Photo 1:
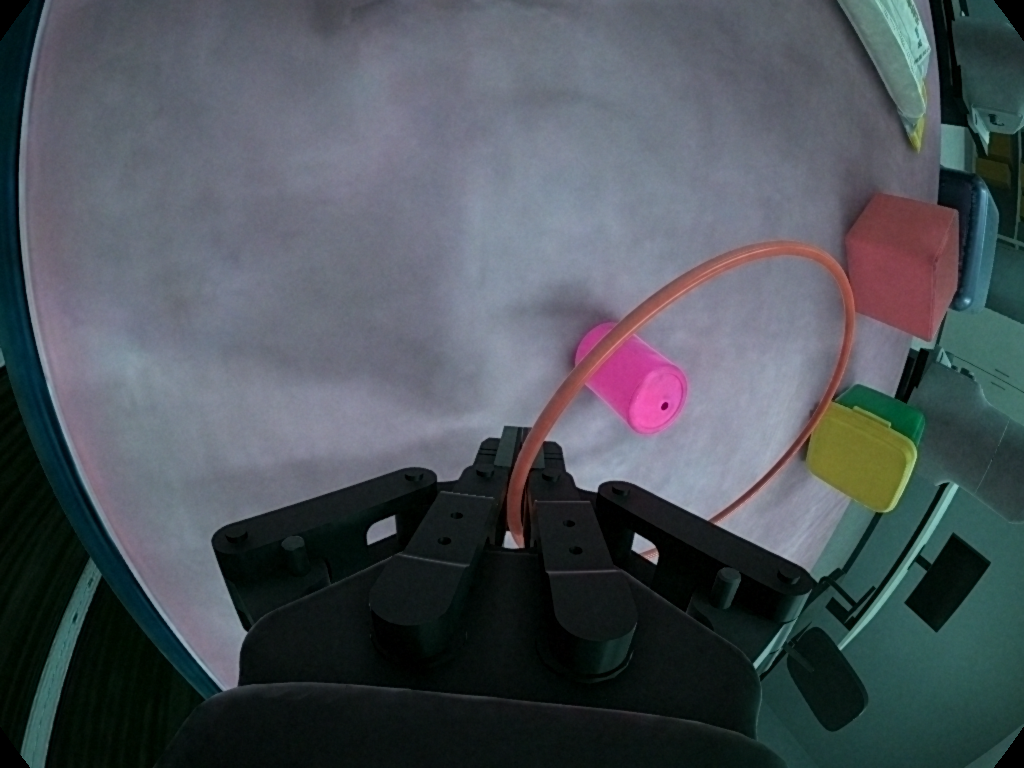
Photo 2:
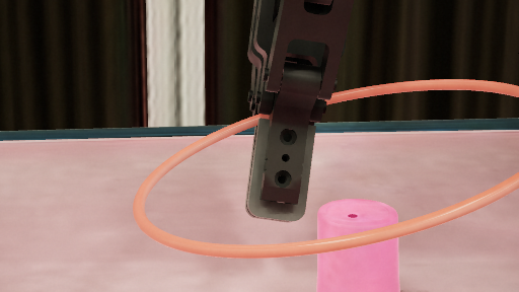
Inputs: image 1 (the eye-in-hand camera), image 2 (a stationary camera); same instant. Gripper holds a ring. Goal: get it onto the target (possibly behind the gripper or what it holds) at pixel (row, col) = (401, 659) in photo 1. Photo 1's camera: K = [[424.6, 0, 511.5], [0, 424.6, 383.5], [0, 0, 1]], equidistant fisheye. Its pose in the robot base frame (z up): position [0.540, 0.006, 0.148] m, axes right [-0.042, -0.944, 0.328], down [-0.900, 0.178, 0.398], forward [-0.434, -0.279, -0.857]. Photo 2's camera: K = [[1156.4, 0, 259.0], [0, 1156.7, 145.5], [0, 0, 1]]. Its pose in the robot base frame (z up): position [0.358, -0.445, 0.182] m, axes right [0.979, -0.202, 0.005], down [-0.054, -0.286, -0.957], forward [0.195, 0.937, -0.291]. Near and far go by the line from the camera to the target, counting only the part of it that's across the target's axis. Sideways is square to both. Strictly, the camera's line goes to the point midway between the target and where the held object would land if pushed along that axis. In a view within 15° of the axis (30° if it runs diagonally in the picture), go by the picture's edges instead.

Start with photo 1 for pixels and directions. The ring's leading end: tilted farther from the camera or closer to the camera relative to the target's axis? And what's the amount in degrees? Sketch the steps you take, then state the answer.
Leading end at [709, 442]
10 mm back along its center line: [726, 462]
If it were straight, that would be at [729, 457]
The difference has a component of 1.9 px farther from the camera
At about 1.49 px/mm, that's 1.9 / 1.49 = 1.3 mm
Its rear end leans asin(1.3 / 10) = 7° that way, so its leading end points closer to the camera
Answer: closer, 7 deg

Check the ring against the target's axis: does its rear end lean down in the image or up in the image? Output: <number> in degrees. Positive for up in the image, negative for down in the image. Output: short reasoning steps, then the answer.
Leading end at [709, 442]
10 mm back along its center line: [726, 462]
If it were straight, that would be at [729, 457]
The difference has a component of 6.0 px down in the image
At about 3.06 px/mm, that's 6.0 / 3.06 = 2.0 mm
Its rear end leans asin(2.0 / 10) = 12° that way, so its leading end points up in the image
Answer: -12

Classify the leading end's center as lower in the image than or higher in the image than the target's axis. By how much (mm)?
lower, 0.8 mm

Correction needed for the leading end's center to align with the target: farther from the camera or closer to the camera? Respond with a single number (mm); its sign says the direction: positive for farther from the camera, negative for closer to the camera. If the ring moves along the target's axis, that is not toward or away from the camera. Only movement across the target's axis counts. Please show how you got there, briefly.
Photo 1: leading end at [709, 442], target at [659, 401]
Photo 2: leading end at [345, 162], target at [357, 211]
Let g be the gap along the axis, d the offset away from photo 1's camera, and s the offset downward in photo 1
s ≈ 0.8 mm
In photo 1 it looks 22.5 mm out along the axis: 0.74 g + 0.68 d = 22.5
In photo 2 it looks 16.4 mm out along the axis: 0.94 g - 0.32 d + 0.13 s = 16.4
Solving: g = 20.9 mm, d = 10.4 mm
Answer: -10.4
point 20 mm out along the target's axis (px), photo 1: [695, 428]
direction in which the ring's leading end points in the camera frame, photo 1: [-0.31, -0.60, 0.74]
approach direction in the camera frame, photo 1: [-0.33, -0.40, 0.86]
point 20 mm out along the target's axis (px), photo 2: [359, 156]
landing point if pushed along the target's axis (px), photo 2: [343, 220]
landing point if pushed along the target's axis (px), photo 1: [673, 414]

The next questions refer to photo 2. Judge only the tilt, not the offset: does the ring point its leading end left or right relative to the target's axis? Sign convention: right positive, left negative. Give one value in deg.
13
